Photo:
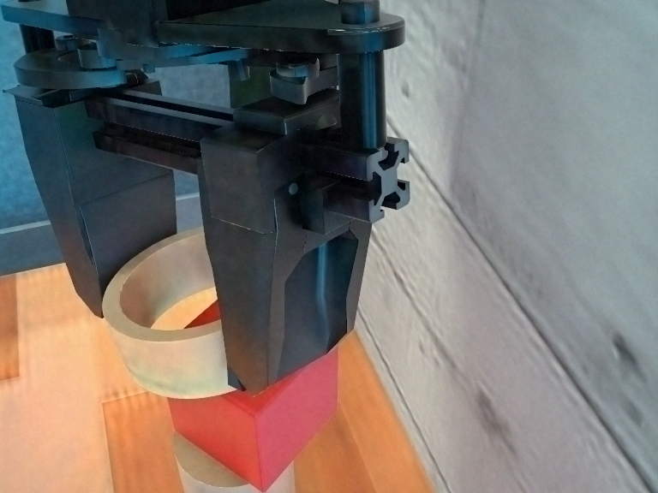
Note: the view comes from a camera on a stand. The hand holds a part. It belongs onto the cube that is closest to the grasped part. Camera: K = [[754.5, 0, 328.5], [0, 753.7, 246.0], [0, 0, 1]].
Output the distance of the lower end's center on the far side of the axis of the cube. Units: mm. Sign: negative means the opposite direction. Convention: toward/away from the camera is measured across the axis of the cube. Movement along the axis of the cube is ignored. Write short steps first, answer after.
Lower end at [218, 330], cube at [248, 340]
Gap along the axis ≈ 5.5 mm
Pushed straight on, it lands at [220, 346]
Its miss has a component of 2.4 px nearer to the camera
Scale that way ≈ 3.44 px/mm
Offset = 2.4 / 3.44 = 0.7 mm
Answer: -0.7

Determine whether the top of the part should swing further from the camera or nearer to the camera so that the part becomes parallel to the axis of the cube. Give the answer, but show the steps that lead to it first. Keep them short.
Lower end at [218, 330]
10 mm back along its center line: [205, 294]
If it were straight, that would be at [213, 298]
The difference has a component of 6.5 px further from the camera
At about 3.44 px/mm, that's 6.5 / 3.44 = 1.9 mm
Its top leans asin(1.9 / 10) = 11° that way, so its lower end points nearer to the camera
Answer: Nearer

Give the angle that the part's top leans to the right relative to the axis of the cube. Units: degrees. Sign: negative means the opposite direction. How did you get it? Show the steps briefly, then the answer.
Lower end at [218, 330]
10 mm back along its center line: [205, 294]
If it were straight, that would be at [213, 298]
The difference has a component of 7.3 px to the left
At about 4.86 px/mm, that's 7.3 / 4.86 = 1.5 mm
Its top leans asin(1.5 / 10) = 9° that way, so its lower end points to the right
Answer: -9
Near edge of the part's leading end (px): [222, 395]
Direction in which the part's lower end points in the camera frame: [0.19, 0.82, 0.54]
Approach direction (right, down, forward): [0.00, 0.73, 0.68]
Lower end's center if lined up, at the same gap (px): [246, 324]
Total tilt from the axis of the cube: 14°
